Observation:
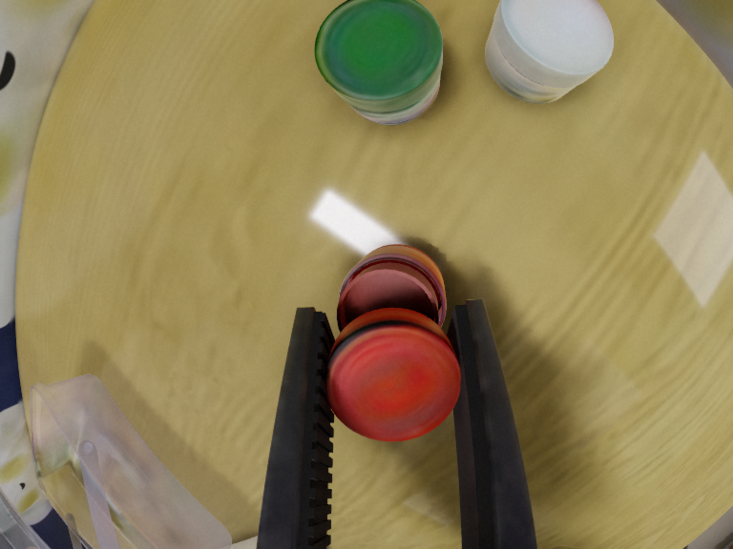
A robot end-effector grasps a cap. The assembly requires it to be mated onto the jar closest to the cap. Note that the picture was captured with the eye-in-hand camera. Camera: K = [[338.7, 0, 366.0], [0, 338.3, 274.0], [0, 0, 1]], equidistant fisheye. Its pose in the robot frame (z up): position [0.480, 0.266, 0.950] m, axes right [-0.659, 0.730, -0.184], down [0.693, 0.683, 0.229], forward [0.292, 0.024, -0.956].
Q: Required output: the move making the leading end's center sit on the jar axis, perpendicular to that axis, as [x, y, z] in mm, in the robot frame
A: [-7.2, -9.7, 0.0]

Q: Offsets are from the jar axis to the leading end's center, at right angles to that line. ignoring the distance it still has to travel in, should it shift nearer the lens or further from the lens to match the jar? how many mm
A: nearer the lens, 10.9 mm

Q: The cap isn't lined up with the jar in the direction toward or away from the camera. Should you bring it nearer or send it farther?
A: Nearer

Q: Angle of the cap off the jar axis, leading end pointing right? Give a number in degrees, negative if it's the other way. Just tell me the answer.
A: -6.1

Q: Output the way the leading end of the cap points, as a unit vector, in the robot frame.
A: [0.14, -0.04, -0.99]

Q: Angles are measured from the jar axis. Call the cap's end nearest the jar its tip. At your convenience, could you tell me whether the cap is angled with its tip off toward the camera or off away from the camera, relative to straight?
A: Away

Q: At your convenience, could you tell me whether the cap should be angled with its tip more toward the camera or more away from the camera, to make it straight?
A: Toward

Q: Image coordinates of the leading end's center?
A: (392, 367)

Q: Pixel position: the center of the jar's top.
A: (386, 319)

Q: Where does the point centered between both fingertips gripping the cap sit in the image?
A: (390, 328)

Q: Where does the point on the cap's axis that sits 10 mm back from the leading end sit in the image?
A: (392, 384)

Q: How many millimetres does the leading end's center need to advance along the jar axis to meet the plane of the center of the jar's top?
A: 5.0 mm

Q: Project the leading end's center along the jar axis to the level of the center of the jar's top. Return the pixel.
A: (394, 359)
